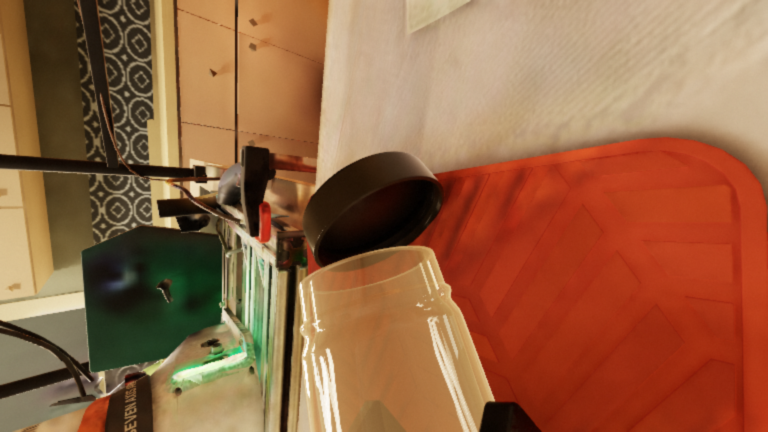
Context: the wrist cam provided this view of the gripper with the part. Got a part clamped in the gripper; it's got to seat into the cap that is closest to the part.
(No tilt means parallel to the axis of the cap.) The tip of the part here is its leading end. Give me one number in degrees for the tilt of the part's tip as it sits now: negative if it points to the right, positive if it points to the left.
-14°
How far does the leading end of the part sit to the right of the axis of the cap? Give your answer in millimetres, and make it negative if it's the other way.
-11.4
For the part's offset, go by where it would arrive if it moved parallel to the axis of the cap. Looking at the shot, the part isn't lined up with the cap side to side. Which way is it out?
Left
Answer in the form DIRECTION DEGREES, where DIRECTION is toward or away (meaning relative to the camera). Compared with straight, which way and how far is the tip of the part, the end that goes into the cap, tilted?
toward 5
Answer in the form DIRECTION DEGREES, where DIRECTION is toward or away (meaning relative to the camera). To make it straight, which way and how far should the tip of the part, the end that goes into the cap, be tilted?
away 5
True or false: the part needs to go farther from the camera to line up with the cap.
False
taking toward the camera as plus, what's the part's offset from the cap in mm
-2.6 mm
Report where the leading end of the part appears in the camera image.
(368, 272)
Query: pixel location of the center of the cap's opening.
(384, 231)
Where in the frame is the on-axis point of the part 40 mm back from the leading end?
(404, 416)
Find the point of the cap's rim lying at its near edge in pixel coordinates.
(369, 194)
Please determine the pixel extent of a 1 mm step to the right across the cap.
2.9
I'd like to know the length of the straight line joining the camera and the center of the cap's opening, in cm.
8.9 cm
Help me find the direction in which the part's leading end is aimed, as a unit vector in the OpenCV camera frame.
[-0.26, -0.87, 0.41]
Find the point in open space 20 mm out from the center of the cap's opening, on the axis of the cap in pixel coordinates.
(414, 281)
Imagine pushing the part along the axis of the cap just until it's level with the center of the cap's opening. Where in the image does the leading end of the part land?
(357, 250)
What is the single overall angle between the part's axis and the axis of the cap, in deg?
15°
